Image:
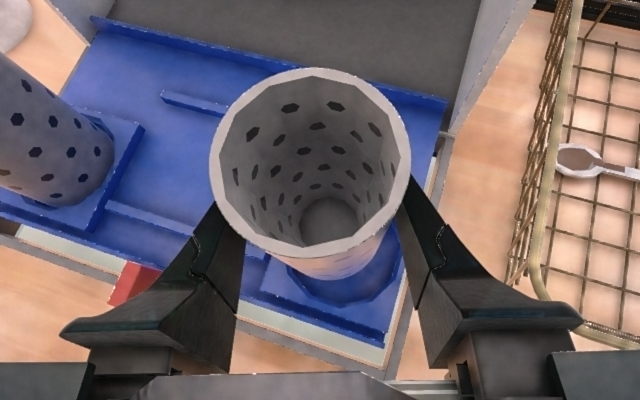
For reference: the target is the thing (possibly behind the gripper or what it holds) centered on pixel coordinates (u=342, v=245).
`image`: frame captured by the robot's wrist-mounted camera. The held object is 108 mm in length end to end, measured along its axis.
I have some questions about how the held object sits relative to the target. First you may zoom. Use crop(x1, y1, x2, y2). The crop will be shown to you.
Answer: crop(180, 70, 480, 370)
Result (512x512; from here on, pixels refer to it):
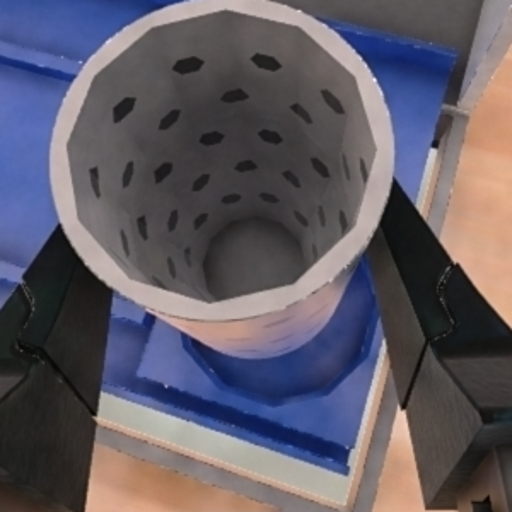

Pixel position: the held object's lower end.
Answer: [254, 268]

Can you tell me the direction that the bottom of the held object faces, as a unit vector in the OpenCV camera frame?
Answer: [0.08, 0.26, 0.96]

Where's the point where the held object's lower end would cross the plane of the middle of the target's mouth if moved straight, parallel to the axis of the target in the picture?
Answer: [255, 270]

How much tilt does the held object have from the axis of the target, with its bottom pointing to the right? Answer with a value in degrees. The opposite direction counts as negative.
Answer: 1

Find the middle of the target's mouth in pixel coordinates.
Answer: [277, 299]

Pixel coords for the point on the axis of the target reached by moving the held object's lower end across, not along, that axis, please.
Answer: [276, 297]

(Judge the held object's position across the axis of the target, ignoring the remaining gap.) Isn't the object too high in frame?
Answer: Yes

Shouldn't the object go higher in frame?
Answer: No

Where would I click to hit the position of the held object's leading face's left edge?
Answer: [167, 269]

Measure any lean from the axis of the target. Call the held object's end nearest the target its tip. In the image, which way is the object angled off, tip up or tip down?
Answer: Tip up

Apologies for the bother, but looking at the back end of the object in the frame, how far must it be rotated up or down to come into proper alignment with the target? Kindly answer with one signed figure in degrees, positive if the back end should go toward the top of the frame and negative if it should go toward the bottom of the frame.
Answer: +3°

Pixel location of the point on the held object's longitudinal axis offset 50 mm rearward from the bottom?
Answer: [243, 231]

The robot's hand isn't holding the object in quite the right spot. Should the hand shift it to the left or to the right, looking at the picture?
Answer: It should shift it to the right.

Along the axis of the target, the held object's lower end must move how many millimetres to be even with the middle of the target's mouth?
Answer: Can't tell exactly when looking along the axis: roughly 0 to 17 mm. A look from the side would help.

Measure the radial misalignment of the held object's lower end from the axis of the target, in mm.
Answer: 12.0 mm
